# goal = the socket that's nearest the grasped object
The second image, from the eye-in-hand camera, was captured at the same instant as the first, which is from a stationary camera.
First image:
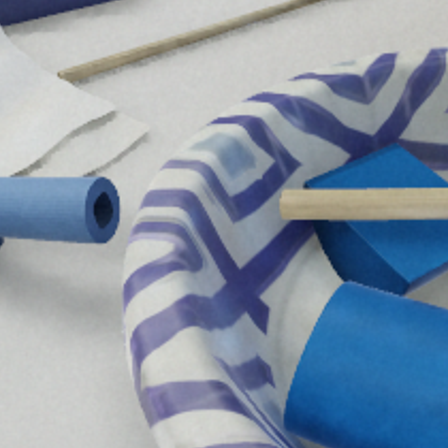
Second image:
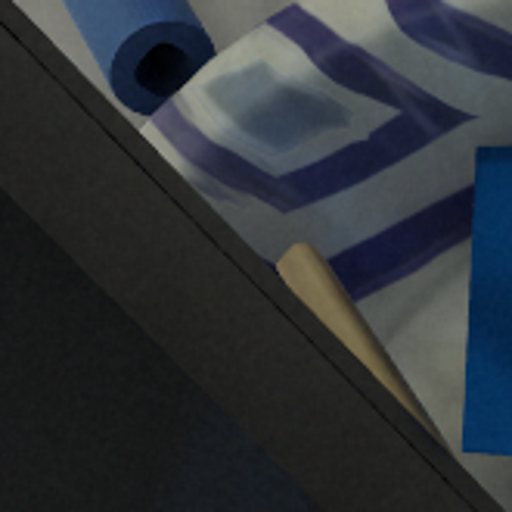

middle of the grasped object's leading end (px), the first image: (282, 204)
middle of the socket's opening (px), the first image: (103, 210)
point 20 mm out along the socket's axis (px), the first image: (186, 211)
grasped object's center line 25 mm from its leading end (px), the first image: (410, 204)
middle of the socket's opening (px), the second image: (164, 70)
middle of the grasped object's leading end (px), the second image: (297, 259)
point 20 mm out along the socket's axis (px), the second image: (221, 168)
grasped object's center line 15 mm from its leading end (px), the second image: (354, 345)
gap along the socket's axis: 39.6 mm
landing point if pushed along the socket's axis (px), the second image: (178, 57)
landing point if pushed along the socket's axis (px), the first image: (108, 205)

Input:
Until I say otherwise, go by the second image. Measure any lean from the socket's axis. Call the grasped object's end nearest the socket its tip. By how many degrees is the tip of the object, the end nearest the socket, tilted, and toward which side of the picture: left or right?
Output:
2.2° to the left

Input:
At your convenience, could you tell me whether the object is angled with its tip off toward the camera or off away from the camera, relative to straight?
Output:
Toward
